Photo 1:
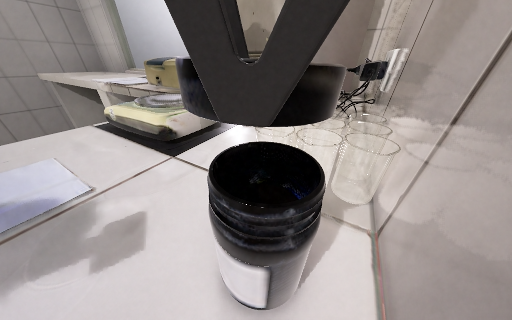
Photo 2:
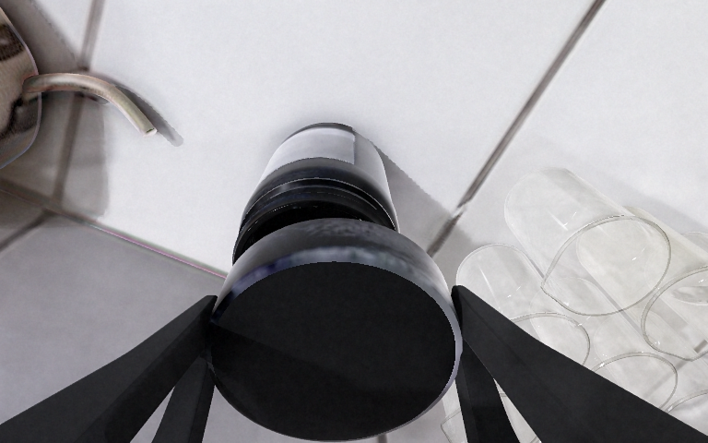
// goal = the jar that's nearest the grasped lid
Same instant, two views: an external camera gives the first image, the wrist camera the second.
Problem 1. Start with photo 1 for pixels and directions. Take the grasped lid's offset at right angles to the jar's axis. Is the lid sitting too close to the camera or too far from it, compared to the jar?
Too far

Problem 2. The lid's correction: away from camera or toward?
Toward the camera.

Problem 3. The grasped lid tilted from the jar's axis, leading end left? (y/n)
yes

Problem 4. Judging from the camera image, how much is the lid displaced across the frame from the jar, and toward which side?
5 mm toward the left

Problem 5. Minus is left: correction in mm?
5 mm
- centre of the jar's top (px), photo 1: (266,164)
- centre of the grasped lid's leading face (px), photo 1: (258,103)
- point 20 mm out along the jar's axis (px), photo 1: (268,126)
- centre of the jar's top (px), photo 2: (315,276)
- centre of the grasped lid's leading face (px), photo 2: (335,318)
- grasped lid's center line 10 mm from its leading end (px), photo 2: (334,343)
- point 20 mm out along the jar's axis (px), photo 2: (311,312)
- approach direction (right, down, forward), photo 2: [-0.01, -0.44, 0.90]
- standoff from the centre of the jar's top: 28 mm
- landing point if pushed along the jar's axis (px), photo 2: (337,264)
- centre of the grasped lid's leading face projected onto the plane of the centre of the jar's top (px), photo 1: (257,156)

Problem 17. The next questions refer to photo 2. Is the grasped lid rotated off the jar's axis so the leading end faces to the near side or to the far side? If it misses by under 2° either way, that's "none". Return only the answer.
none

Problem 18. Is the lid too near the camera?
Yes

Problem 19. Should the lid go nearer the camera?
No

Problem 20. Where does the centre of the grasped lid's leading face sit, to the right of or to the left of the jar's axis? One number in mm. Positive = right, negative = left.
7

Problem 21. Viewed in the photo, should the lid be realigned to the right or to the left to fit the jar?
Left
